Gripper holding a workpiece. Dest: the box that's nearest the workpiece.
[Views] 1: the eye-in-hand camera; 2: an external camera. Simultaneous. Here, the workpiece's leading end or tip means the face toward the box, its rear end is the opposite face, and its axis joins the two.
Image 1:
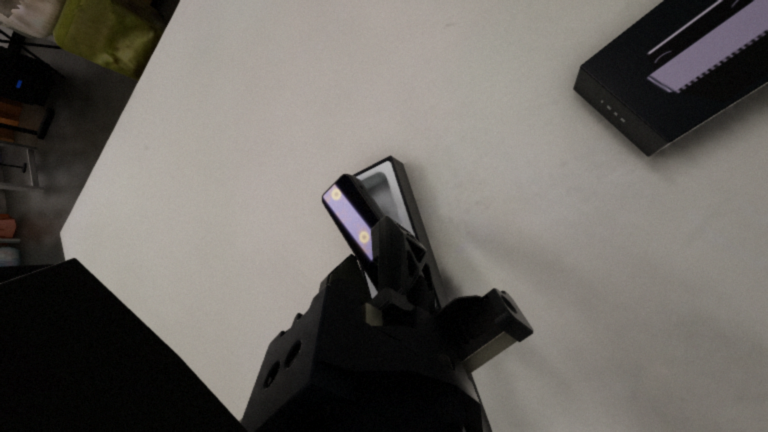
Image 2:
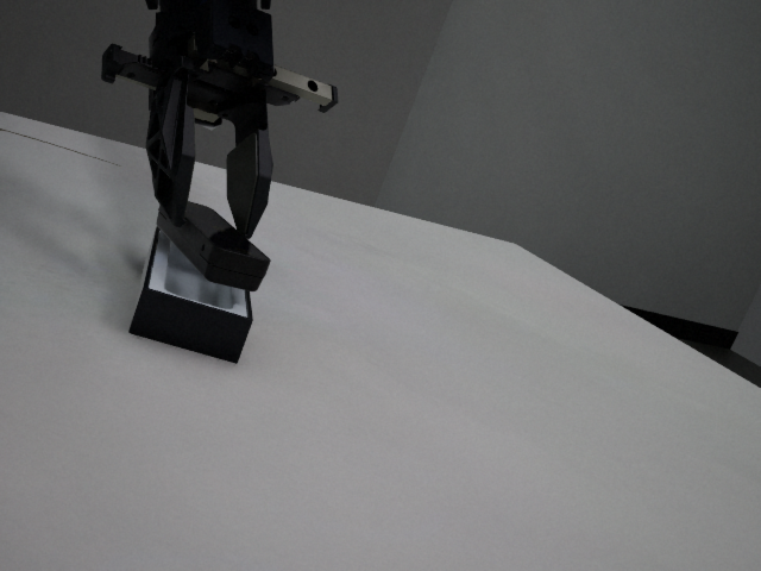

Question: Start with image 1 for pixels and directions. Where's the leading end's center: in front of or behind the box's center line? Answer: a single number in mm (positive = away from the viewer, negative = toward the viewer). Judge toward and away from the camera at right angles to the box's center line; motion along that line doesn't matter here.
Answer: -0.4
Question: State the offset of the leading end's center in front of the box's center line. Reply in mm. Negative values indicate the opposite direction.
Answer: +0.4
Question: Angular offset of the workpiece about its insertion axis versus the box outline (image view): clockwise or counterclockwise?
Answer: counterclockwise
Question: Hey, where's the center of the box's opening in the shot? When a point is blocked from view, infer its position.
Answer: (383, 239)
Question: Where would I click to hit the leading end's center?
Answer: (380, 238)
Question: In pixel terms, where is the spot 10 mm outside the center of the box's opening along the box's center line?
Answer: (376, 239)
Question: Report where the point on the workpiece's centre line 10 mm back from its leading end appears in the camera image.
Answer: (372, 239)
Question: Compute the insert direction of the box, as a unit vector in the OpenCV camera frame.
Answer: [0.45, 0.09, 0.89]
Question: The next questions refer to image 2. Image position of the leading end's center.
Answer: (202, 257)
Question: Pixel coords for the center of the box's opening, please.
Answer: (200, 267)
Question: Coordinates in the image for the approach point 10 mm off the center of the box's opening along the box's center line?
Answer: (207, 247)
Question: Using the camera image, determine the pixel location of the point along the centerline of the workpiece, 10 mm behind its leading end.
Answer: (209, 236)
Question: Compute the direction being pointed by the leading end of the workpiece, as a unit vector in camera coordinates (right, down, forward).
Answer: [-0.35, 0.92, 0.18]
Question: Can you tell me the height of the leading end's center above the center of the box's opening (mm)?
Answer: 5.2 mm
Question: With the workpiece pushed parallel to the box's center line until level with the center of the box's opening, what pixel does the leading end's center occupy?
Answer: (199, 267)
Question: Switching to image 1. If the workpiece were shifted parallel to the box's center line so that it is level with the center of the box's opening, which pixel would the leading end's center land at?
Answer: (384, 238)
